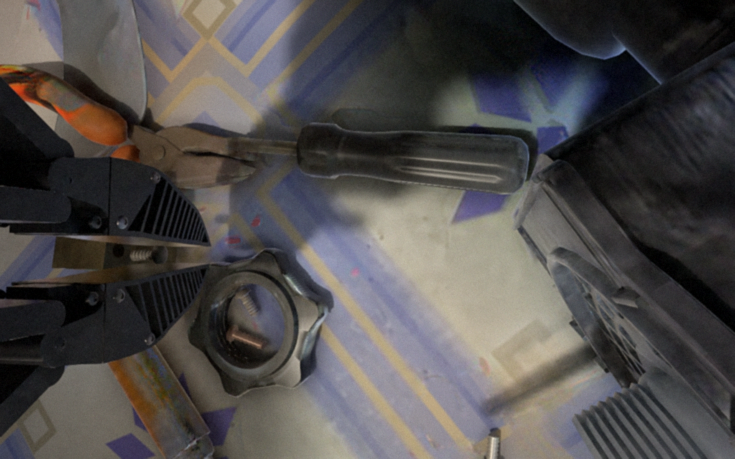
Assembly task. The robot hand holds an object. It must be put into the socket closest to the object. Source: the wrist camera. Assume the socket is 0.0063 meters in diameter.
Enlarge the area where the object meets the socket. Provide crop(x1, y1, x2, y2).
crop(70, 210, 180, 320)
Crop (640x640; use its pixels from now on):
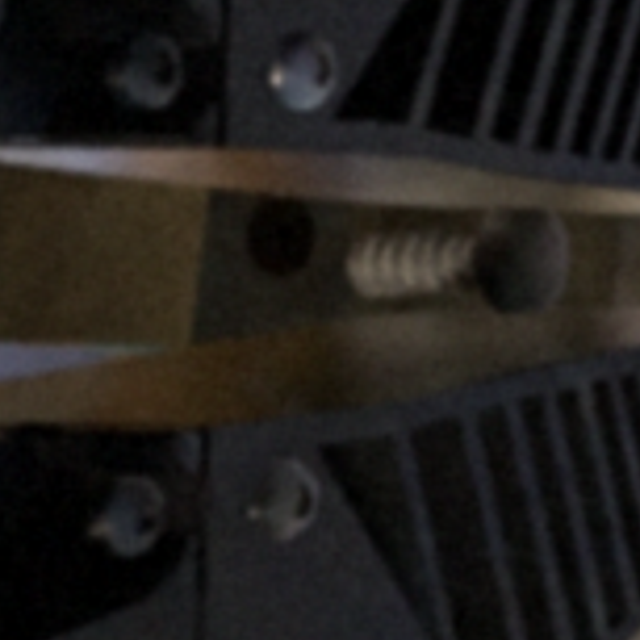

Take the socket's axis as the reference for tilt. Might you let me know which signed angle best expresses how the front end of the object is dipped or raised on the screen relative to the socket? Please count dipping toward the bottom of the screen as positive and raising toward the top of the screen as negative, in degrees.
+3°

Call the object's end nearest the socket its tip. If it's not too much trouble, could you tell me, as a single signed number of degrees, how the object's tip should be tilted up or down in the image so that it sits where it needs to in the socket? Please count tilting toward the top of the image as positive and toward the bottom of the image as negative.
+3°

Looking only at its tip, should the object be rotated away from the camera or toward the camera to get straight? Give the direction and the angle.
Away from the camera, 5°

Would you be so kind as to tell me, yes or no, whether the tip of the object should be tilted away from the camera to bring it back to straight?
Yes

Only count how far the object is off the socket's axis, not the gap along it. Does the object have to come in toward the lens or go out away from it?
out

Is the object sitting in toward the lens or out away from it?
in

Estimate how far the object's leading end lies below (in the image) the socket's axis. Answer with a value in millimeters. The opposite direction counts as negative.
2

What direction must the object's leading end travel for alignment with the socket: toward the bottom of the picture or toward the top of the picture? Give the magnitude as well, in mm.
up, 2 mm
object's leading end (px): (348, 266)
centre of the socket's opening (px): (281, 236)
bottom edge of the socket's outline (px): (278, 278)
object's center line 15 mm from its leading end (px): (532, 257)
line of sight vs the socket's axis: 43°
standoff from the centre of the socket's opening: 11 mm
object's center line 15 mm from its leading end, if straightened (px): (518, 269)
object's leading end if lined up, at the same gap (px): (402, 238)
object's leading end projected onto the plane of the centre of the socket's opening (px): (225, 263)
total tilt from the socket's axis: 6°
